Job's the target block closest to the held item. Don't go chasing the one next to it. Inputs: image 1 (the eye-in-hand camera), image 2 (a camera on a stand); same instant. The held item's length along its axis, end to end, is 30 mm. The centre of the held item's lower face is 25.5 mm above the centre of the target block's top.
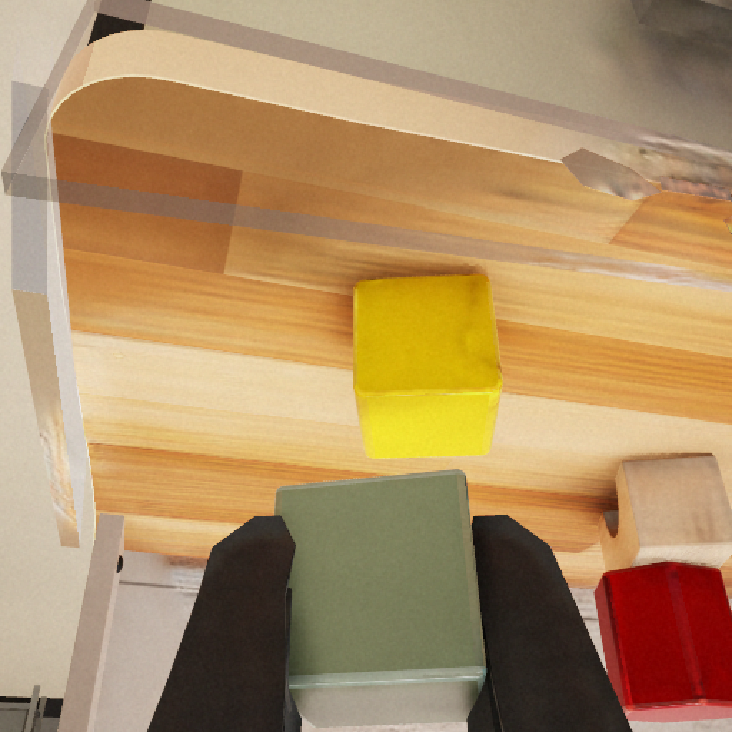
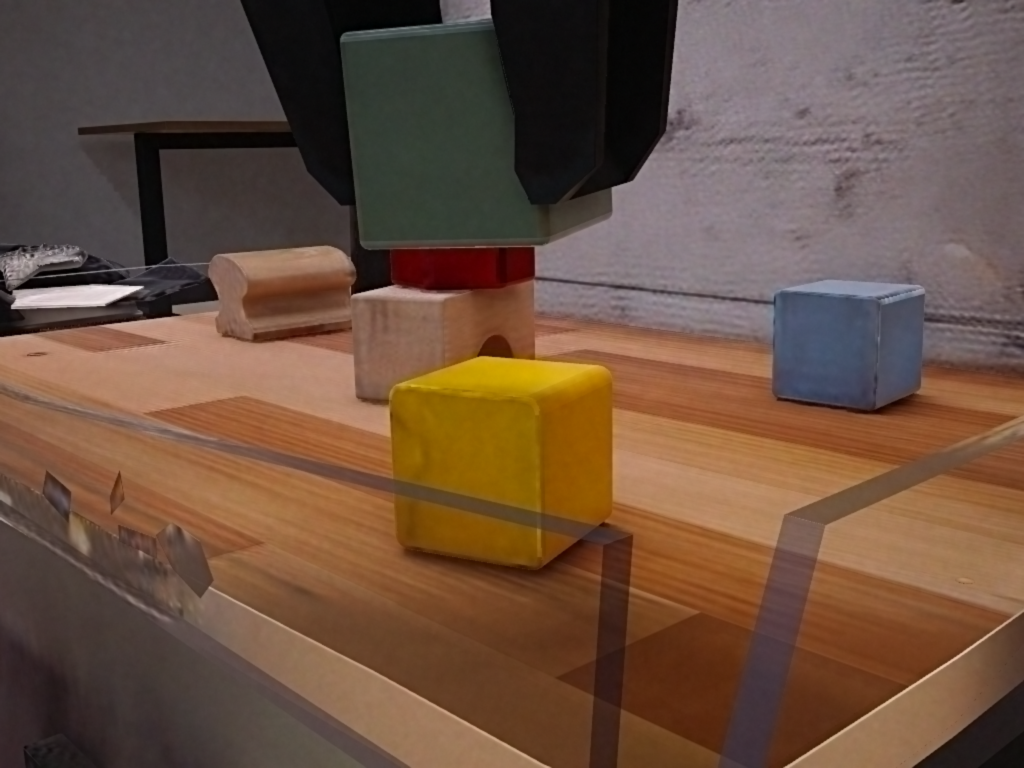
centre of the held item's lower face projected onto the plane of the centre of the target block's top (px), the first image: (379, 383)
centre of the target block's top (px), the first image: (428, 428)
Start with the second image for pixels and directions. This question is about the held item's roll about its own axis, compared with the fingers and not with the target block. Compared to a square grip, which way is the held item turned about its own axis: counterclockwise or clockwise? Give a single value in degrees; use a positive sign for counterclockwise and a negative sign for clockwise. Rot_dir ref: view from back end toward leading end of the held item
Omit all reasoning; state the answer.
+8.6
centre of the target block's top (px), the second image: (503, 373)
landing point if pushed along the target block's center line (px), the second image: (495, 400)
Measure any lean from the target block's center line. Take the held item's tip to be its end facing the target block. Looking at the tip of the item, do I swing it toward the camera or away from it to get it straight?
Toward
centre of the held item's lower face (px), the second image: (491, 235)
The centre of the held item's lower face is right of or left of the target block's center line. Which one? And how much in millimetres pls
left, 1.3 mm
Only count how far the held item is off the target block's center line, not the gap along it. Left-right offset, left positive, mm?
1.3 mm
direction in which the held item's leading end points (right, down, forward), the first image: [-0.01, -0.81, 0.59]
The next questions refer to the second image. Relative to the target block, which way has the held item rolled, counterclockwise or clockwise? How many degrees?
counterclockwise, 5.1 degrees
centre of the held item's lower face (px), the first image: (381, 513)
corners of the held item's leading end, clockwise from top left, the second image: (357, 251), (447, 223), (615, 221), (547, 251)
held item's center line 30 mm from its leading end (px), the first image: (386, 705)
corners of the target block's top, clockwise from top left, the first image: (355, 396), (502, 390), (490, 456), (365, 461)
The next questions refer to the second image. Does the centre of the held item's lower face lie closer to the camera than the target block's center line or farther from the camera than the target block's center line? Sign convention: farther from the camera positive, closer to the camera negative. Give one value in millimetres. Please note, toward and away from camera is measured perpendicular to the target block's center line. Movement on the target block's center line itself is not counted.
-21.4
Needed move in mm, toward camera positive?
-21.4 mm
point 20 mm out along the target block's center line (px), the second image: (500, 258)
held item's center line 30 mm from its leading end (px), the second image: (478, 27)
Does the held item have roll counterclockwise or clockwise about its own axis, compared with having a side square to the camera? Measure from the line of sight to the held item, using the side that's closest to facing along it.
clockwise
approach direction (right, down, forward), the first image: [-0.01, -0.85, 0.53]
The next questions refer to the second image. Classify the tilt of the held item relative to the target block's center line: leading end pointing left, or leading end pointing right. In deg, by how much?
right, 2.3 degrees
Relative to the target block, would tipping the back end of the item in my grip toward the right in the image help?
Yes
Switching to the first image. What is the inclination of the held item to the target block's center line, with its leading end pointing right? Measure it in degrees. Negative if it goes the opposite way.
-0.4
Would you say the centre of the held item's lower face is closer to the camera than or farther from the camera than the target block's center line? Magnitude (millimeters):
closer, 19.3 mm
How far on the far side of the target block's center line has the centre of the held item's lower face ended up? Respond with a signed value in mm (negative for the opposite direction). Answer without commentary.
-19.3
